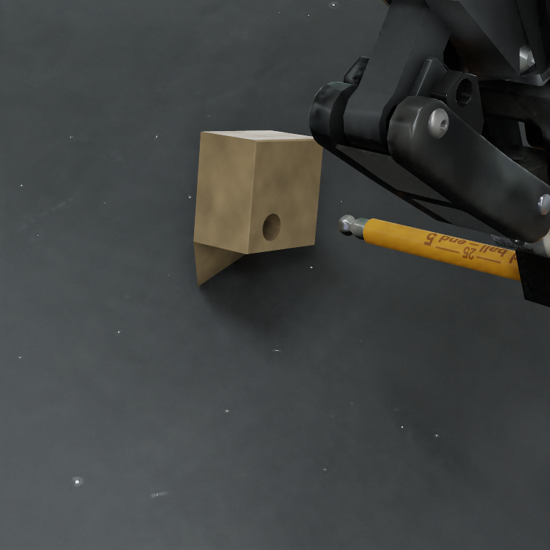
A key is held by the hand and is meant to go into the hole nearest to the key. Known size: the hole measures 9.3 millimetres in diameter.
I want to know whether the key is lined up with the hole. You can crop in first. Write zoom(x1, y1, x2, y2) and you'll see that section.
zoom(240, 90, 470, 320)
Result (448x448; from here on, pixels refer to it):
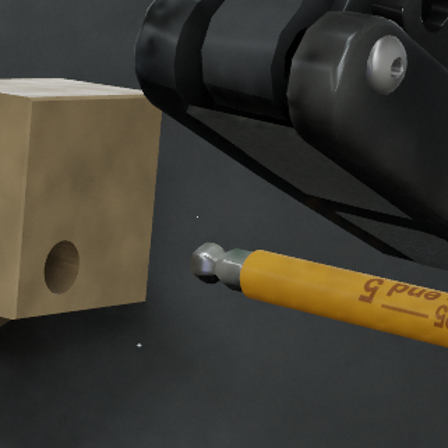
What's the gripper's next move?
Swing the key's tail end 5° farther from the camera, pivoting on its leading end. Move the key 6 mm down in the image and 5 mm farther from the camera. Then push it straight in.
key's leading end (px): [199, 260]
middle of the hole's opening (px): [61, 267]
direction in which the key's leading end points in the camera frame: [-0.71, -0.21, 0.68]
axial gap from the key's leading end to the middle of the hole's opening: 31 mm
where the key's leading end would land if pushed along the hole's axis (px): [51, 230]
